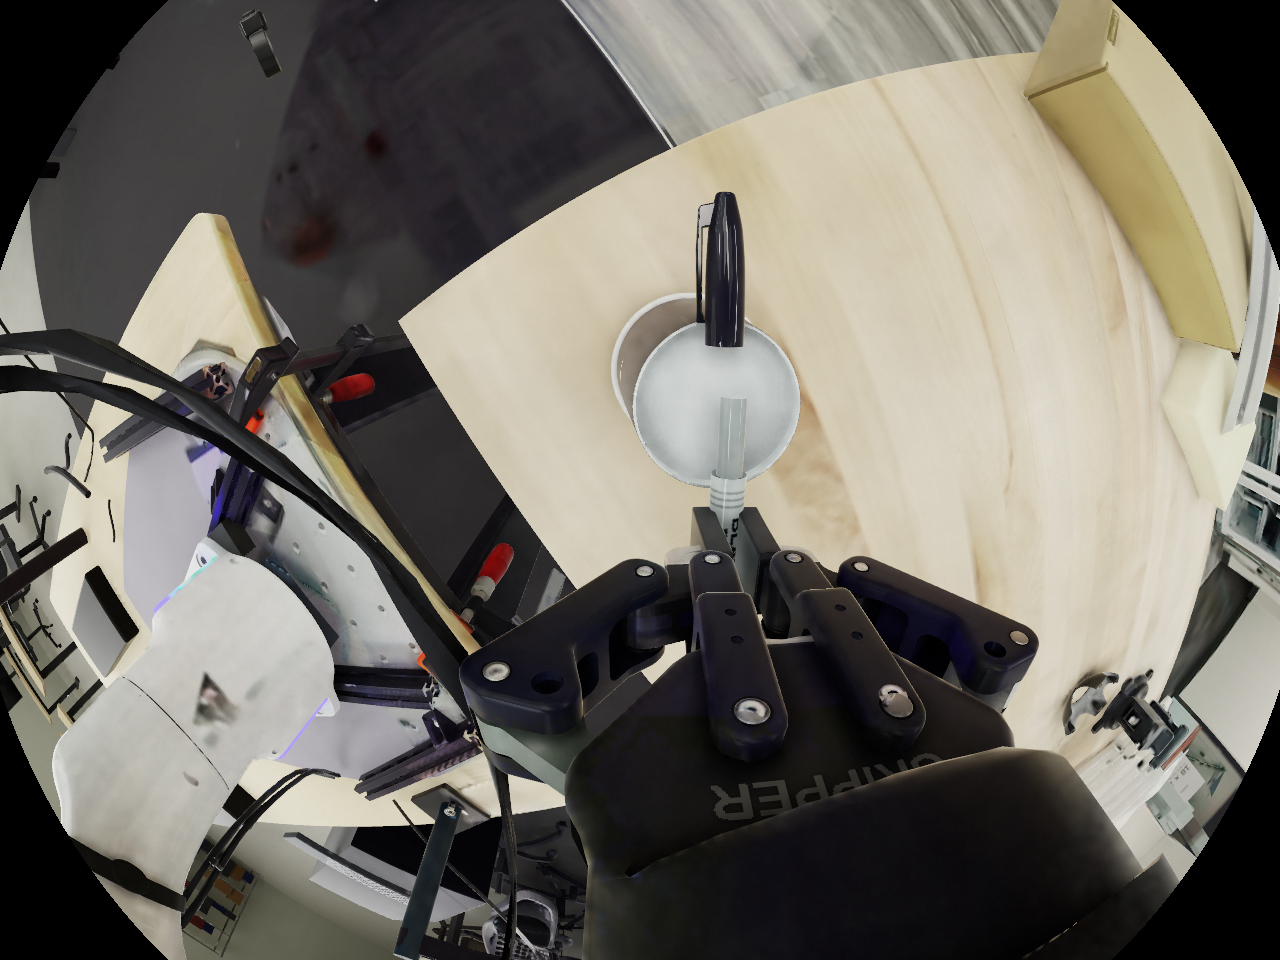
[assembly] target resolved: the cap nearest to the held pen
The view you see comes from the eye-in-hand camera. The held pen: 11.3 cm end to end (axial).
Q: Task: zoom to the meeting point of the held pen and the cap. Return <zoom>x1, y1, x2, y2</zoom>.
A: <zoom>620, 330, 790, 500</zoom>
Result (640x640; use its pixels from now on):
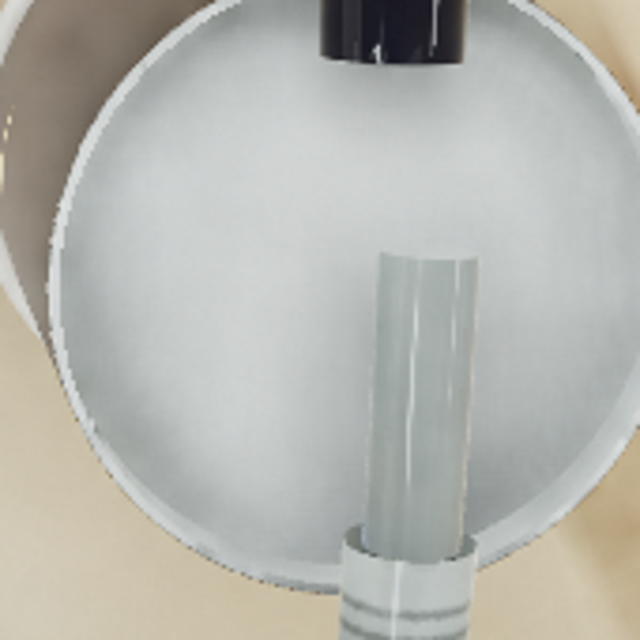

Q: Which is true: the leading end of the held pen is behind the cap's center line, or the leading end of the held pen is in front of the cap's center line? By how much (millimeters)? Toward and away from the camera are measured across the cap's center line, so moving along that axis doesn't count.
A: Unclear from this view: probably between 11.0 mm in front and 7.0 mm behind. A closer look or another angle would help.

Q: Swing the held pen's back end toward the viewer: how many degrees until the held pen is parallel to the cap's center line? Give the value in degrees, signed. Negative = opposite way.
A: -2.0

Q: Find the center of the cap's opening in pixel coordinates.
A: [392, 60]

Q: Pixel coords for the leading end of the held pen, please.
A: [429, 251]

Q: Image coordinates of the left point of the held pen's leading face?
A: [377, 248]

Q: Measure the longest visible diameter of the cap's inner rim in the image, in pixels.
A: 119 px

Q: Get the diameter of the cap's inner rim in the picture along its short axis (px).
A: 9 px

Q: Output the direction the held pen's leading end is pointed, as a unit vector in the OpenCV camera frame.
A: [0.01, -0.94, -0.33]

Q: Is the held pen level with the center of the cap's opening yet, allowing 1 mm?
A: no

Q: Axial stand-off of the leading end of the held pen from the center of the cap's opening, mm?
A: 16.3 mm

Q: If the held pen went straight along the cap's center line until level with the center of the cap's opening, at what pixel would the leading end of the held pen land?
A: [436, 65]

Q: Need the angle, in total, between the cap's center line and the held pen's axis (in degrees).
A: 2.0°
